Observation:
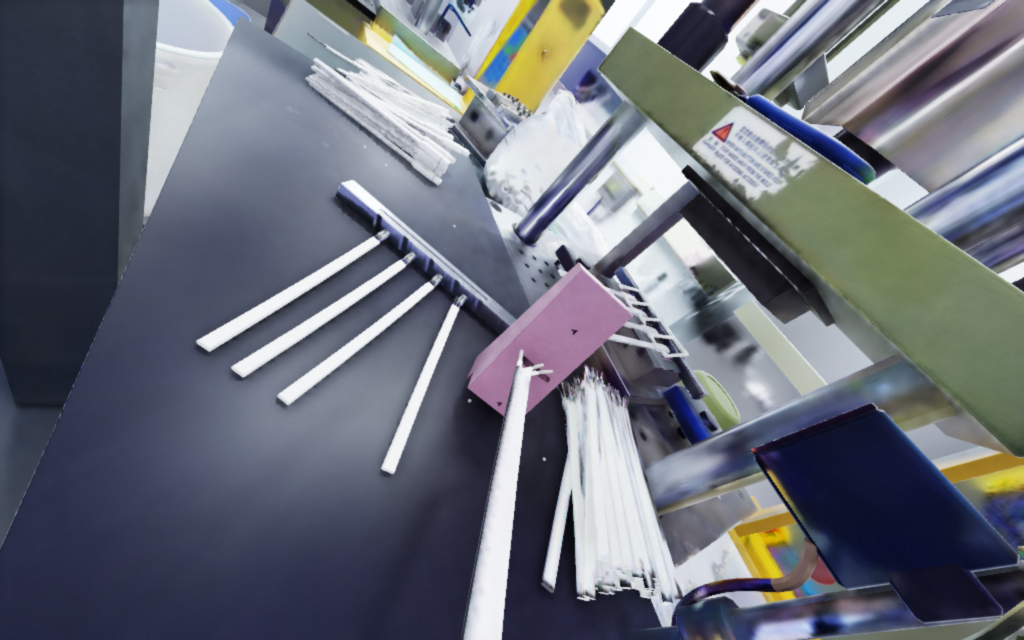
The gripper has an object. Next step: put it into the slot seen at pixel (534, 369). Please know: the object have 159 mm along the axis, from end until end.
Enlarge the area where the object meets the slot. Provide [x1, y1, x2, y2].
[430, 260, 670, 500]
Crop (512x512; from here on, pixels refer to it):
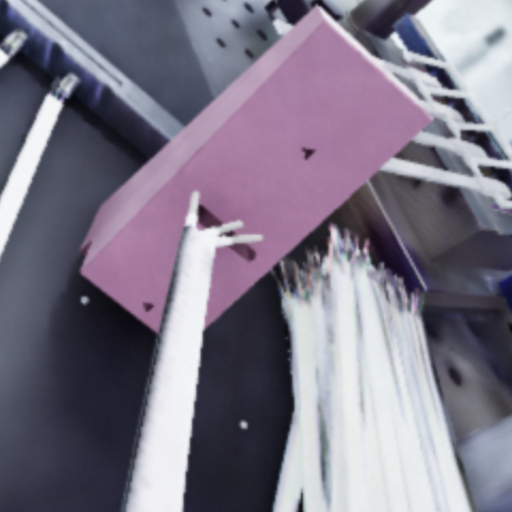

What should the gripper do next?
Move the object 1.0 mm left and 16.5 mm farther from the camera. Then push it straight in.

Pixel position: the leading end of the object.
(228, 216)

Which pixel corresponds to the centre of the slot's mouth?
(223, 233)

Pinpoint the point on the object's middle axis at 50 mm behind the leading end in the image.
(219, 332)

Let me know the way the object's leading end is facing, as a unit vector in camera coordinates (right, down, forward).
[0.10, -0.36, 0.93]

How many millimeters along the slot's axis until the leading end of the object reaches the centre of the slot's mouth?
21.3 mm

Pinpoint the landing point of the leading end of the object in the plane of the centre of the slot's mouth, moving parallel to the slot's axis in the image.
(229, 183)

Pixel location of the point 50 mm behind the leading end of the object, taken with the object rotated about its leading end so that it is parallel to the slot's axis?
(224, 327)
